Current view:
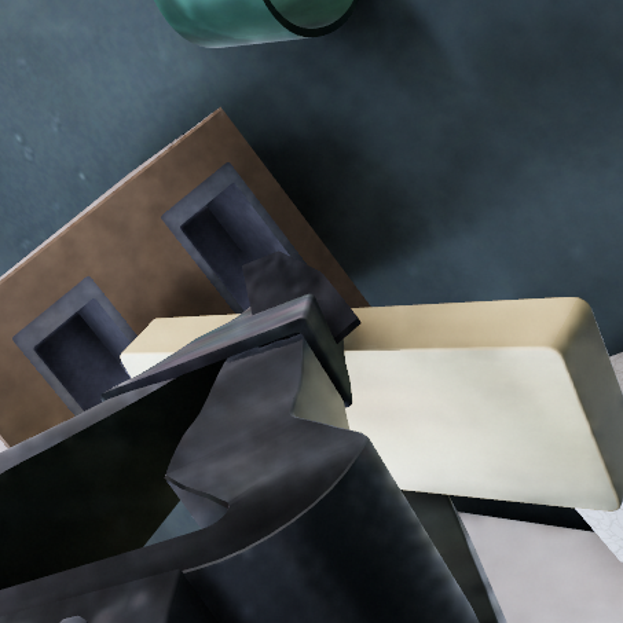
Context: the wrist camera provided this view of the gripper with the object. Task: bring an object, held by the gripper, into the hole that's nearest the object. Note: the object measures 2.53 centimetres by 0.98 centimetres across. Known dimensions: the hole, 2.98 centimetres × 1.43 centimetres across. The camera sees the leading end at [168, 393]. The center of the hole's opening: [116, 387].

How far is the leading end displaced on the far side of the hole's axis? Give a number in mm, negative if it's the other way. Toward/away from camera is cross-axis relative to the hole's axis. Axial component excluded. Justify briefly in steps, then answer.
Leading end at [168, 393], hole at [116, 387]
Gap along the axis ≈ 7.6 mm
Pushed straight in, it lands at [155, 393]
Its miss has a component of 38.3 px away from the camera
Scale that way ≈ 5.39 px/mm
Offset = 38.3 / 5.39 = 7.1 mm
Answer: 7.1

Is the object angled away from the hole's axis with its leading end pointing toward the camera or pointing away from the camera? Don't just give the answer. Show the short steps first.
If it were straight, the object would be seen about 18° from end-on
It's seen about 43° from end-on
Its rear end leans 43 - 18 = 25° away from the camera, so its leading end points toward the camera
Answer: Toward

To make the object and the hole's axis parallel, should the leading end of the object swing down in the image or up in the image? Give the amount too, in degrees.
Down, 2°

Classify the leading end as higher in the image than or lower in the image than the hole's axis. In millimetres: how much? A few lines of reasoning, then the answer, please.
Leading end at [168, 393], hole at [116, 387]
Gap along the axis ≈ 7.6 mm
Pushed straight in, it lands at [155, 393]
Its miss has a component of 6.6 px down in the image
Scale that way ≈ 5.63 px/mm
Offset = 6.6 / 5.63 = 1.2 mm
Answer: Lower, 1.2 mm

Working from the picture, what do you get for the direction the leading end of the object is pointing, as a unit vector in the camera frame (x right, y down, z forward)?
[-0.70, 0.05, 0.72]

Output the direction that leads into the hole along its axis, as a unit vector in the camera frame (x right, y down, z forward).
[-0.33, 0.09, 0.94]
